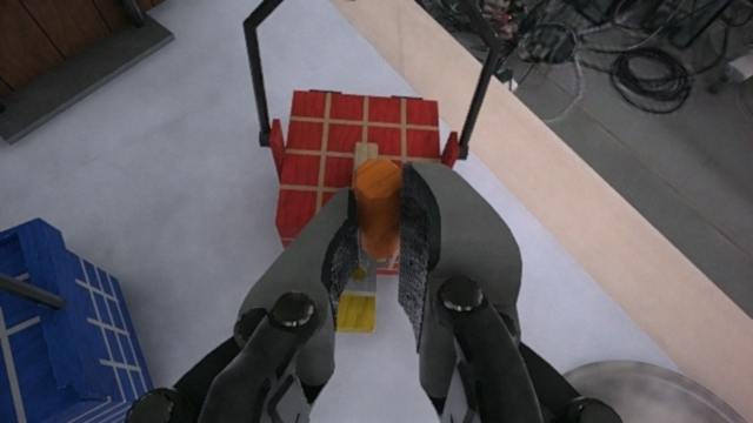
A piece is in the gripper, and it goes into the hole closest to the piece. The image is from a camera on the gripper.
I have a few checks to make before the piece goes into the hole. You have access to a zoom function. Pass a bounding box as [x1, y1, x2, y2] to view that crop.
[320, 220, 440, 340]
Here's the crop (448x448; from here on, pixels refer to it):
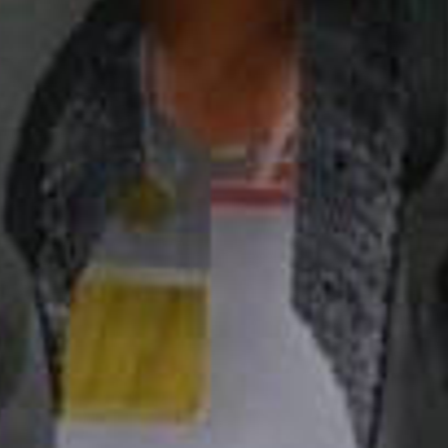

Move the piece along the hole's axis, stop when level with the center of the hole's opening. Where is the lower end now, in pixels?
(215, 190)

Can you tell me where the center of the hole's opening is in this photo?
(142, 191)

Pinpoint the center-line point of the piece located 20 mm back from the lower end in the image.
(225, 64)

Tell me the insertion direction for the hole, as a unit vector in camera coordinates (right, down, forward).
[-0.08, 0.43, 0.90]

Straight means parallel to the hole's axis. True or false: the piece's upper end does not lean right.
true

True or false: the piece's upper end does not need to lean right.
false

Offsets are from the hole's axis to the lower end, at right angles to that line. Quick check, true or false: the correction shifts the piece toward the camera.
True

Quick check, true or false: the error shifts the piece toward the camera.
False

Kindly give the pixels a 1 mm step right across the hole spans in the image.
8.8

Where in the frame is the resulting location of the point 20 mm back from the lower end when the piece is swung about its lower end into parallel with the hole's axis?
(248, 73)

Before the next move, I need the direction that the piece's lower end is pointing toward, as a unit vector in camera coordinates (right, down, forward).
[0.02, 0.47, 0.88]
